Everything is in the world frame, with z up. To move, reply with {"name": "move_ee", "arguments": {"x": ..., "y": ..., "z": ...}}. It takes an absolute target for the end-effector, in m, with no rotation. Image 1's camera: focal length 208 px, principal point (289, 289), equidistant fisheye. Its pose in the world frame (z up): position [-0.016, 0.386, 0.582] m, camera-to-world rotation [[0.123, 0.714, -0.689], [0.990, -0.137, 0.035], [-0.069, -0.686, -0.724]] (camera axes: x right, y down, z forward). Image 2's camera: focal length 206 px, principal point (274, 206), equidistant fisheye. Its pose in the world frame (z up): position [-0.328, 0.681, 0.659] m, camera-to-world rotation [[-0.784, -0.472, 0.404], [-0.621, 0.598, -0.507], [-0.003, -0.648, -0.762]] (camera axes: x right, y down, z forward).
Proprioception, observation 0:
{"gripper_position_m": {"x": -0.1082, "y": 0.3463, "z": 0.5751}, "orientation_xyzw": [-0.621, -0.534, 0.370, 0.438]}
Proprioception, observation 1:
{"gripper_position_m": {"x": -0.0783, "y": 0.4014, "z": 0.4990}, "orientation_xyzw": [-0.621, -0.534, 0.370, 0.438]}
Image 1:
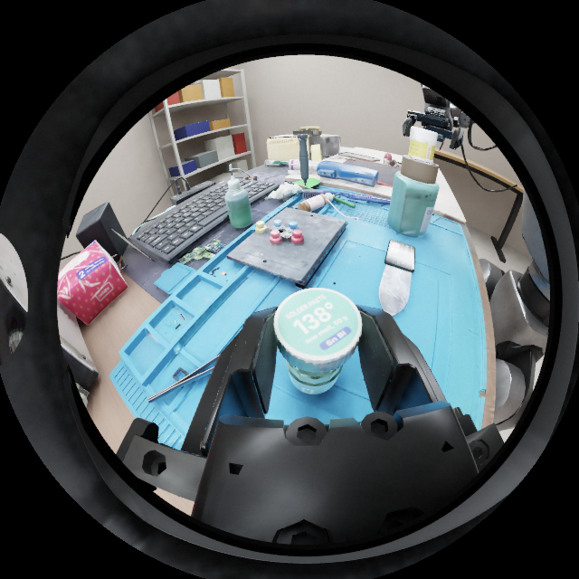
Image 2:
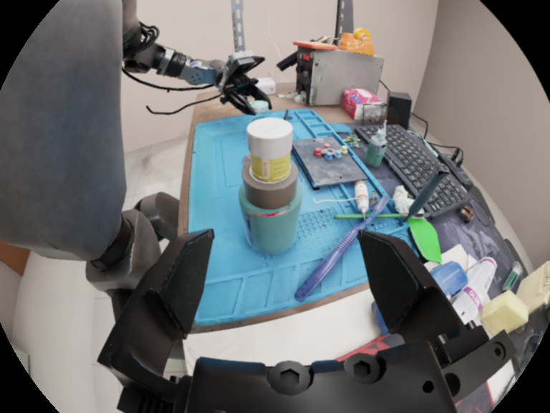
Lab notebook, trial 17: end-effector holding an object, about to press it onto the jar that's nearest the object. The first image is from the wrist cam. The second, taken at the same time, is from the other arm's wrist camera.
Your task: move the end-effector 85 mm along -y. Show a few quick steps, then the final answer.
Now at {"x": -0.0783, "y": 0.4014, "z": 0.4990}
Move by {"x": 0.0000, "y": -0.0850, "z": 0.0000}
x: -0.0783 + 0.0000 = -0.0783
y: 0.4014 - 0.0850 = 0.3164
z: 0.4990 + 0.0000 = 0.4990
Answer: {"name": "move_ee", "arguments": {"x": -0.0783, "y": 0.3164, "z": 0.4990}}
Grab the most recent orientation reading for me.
[-0.621, -0.534, 0.370, 0.438]
